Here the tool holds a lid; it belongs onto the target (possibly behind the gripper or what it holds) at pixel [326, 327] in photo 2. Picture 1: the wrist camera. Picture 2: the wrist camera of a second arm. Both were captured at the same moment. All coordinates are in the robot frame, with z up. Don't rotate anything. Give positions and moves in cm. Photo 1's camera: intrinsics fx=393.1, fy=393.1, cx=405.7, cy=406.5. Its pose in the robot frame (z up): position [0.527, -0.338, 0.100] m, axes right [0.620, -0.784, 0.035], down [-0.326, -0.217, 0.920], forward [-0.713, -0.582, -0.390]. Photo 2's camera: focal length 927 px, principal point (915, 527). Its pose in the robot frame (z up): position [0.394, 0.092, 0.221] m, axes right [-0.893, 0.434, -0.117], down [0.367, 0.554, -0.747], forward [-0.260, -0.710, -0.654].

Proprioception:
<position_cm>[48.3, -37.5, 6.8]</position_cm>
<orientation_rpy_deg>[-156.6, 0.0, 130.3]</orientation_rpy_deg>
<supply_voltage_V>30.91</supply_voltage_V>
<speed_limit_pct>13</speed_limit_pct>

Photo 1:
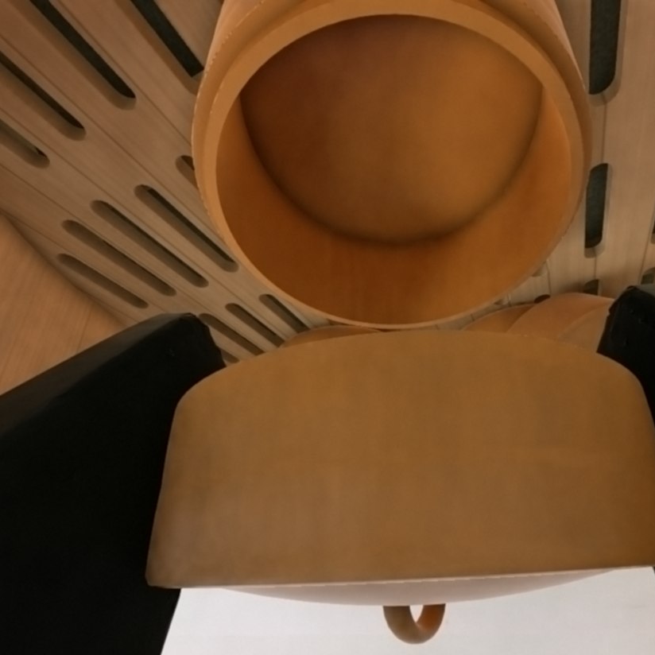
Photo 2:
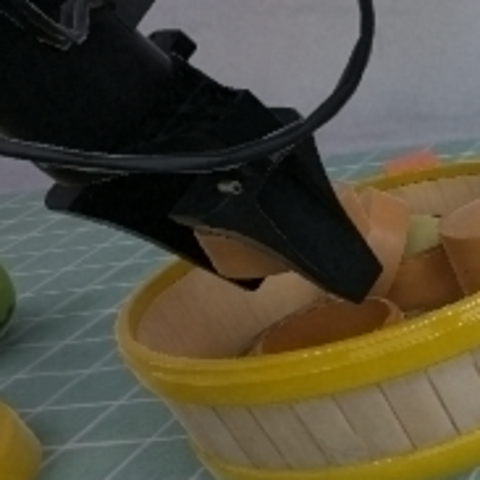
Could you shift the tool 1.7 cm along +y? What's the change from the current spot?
[0.0, 1.7, 0.0]
